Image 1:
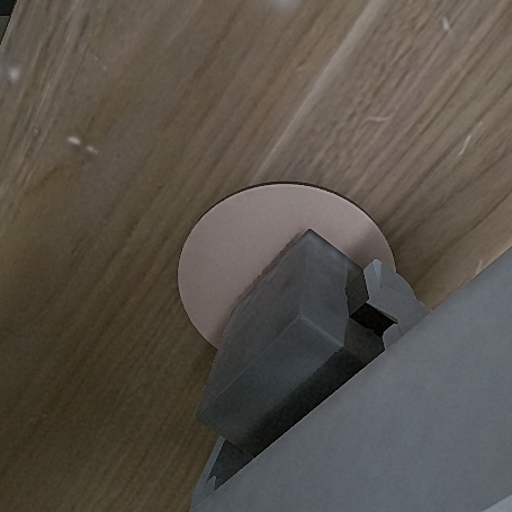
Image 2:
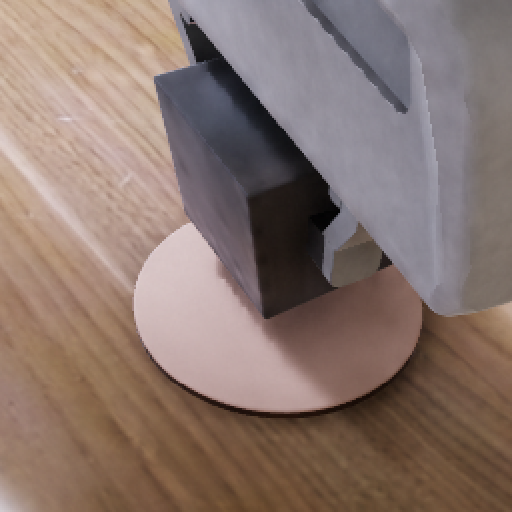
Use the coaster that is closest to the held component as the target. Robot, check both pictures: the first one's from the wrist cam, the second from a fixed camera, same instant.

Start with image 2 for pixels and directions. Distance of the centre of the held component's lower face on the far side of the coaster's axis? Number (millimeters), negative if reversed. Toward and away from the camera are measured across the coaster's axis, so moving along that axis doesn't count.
13.7
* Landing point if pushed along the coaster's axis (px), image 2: (298, 270)
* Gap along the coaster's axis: 16.1 mm
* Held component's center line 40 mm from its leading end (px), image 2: (290, 143)
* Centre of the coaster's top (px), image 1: (286, 287)
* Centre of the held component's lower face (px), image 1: (320, 309)
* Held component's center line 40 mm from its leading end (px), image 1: (317, 385)
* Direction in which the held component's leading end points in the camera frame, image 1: [0.10, -0.36, 0.93]

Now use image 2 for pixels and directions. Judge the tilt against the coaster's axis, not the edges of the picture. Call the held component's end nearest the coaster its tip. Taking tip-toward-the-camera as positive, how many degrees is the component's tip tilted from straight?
-4 degrees
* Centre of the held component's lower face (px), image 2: (296, 237)
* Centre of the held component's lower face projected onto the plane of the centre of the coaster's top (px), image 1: (319, 287)

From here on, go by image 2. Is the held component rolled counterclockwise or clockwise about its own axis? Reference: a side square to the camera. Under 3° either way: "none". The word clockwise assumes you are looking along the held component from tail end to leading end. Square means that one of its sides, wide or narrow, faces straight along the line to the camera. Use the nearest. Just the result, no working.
Counterclockwise

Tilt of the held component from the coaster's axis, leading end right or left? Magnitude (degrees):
Right, 1°
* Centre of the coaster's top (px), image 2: (284, 298)

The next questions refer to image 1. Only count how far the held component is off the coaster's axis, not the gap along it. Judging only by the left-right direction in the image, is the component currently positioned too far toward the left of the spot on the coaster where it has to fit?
No

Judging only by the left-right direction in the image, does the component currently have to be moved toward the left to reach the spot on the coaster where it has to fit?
Yes
